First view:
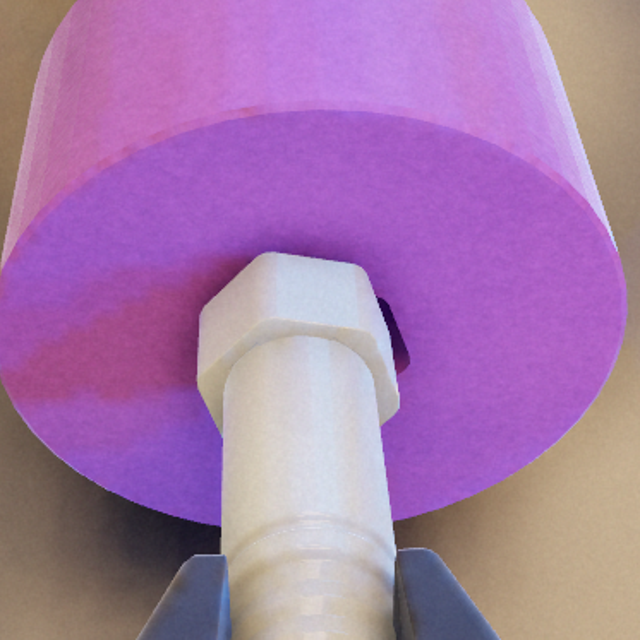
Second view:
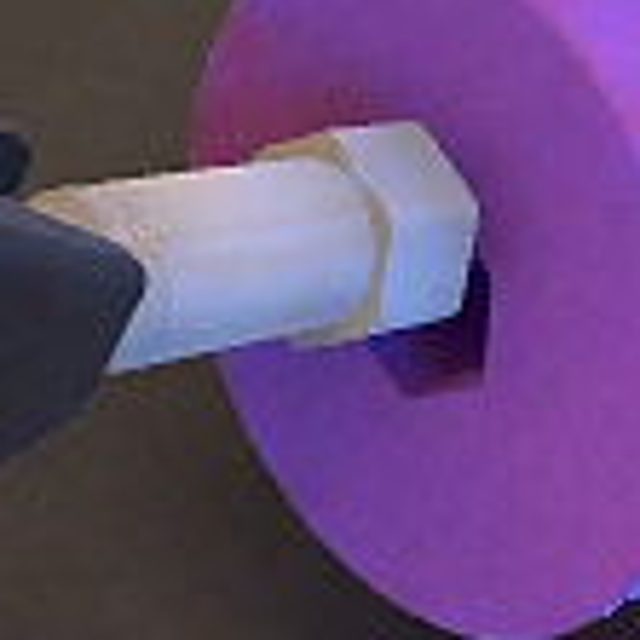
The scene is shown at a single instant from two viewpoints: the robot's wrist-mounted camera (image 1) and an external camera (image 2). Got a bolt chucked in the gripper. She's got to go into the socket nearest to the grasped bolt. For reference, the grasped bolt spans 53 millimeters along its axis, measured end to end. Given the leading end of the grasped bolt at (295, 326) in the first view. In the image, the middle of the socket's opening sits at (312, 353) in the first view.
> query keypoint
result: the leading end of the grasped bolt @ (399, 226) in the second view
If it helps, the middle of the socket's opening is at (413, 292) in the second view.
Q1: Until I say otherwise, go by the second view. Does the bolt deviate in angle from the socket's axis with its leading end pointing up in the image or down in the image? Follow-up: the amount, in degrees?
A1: down, 6°
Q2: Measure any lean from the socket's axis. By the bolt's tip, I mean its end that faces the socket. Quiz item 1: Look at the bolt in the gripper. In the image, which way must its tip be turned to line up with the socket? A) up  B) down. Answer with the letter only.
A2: A
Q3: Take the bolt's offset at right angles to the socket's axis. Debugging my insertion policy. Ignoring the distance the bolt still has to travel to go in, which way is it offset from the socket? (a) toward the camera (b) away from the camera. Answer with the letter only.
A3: a
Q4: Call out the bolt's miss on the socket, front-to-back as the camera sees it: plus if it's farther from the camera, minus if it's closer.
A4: -4.9 mm
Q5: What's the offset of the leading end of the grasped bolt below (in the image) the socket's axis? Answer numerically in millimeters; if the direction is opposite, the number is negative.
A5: -6.4
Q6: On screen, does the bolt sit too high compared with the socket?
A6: Yes
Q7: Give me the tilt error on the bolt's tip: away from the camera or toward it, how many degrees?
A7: Away from the camera, 7°
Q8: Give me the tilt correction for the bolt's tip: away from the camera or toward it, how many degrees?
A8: Toward the camera, 7°
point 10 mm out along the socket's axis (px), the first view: (316, 423)
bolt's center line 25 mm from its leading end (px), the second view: (187, 263)
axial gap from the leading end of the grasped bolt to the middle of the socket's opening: 3.0 mm
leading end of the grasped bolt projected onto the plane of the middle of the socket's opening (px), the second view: (422, 218)
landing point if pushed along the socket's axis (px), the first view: (294, 306)
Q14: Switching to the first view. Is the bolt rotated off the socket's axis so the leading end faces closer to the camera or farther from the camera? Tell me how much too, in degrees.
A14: farther, 9°
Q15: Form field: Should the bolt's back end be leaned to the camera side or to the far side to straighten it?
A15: The back end should be leaned 9° to the far side.
